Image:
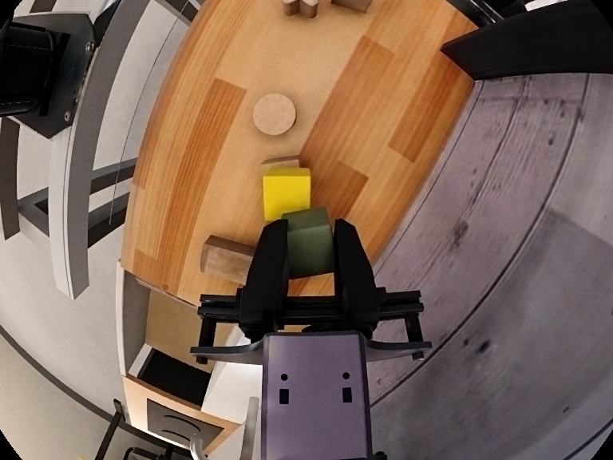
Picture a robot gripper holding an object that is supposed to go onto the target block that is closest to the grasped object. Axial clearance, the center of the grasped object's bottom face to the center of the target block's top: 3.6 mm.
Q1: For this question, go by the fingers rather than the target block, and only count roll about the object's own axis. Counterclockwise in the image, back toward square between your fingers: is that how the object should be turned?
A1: No
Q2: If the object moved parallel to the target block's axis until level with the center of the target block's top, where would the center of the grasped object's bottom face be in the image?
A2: [307, 228]
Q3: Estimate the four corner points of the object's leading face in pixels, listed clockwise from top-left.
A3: [280, 213], [326, 204], [333, 247], [291, 254]
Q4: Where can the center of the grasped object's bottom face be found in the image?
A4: [308, 230]
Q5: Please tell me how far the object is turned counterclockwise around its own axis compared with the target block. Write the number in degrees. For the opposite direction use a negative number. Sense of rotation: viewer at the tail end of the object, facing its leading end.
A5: +11.1
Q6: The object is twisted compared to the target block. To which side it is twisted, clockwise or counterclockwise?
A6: Counterclockwise
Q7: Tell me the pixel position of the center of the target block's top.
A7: [286, 199]
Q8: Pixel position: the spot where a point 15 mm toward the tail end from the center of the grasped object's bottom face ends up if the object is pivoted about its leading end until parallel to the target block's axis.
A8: [308, 241]
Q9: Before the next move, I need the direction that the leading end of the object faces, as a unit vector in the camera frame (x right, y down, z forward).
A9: [-0.01, -0.43, 0.90]
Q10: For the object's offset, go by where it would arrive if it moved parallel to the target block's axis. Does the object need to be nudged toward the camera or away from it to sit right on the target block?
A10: Toward it
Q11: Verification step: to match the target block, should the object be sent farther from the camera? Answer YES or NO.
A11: NO
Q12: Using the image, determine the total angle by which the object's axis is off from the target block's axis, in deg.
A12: 2.3 deg
